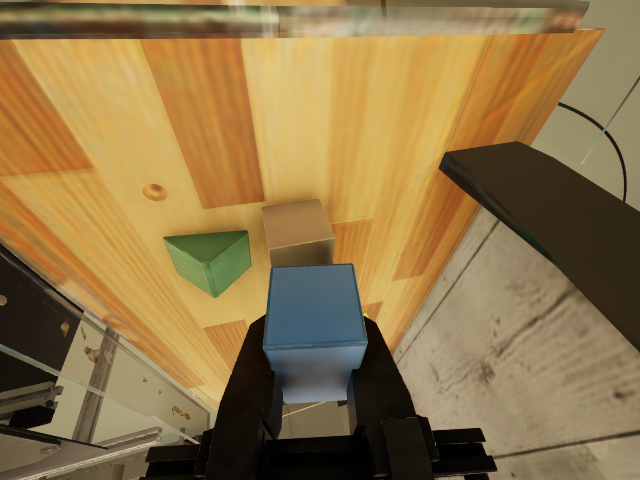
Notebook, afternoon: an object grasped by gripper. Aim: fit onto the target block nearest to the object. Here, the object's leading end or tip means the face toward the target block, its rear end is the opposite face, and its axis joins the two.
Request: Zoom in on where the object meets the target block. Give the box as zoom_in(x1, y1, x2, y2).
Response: zoom_in(170, 220, 370, 420)
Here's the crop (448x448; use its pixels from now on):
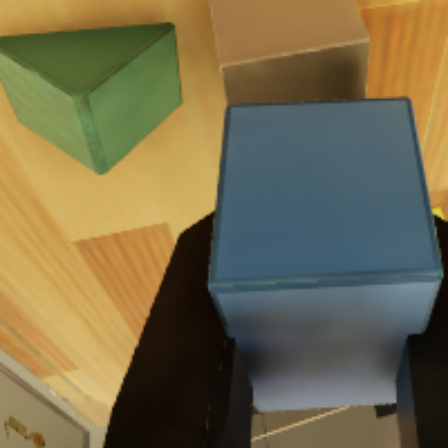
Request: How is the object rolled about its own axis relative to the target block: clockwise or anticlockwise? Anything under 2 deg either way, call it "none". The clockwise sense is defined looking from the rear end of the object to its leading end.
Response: none
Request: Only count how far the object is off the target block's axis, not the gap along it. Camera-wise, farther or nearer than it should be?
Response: Farther
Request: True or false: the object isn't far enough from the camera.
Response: False
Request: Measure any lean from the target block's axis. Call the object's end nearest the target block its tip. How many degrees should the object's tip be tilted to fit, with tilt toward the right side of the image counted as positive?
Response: -11°
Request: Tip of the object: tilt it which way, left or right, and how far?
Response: 11° to the left
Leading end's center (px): x=322, y=197
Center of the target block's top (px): x=299, y=101
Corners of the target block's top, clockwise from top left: x=217, y=66, x=373, y=38, x=365, y=129, x=235, y=156
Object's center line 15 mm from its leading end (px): x=325, y=275
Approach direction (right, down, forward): [-0.25, -0.71, 0.66]
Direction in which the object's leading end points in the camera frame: [-0.05, -0.72, 0.69]
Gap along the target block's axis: 20 mm
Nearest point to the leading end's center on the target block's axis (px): x=322, y=185
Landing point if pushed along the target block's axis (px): x=300, y=114
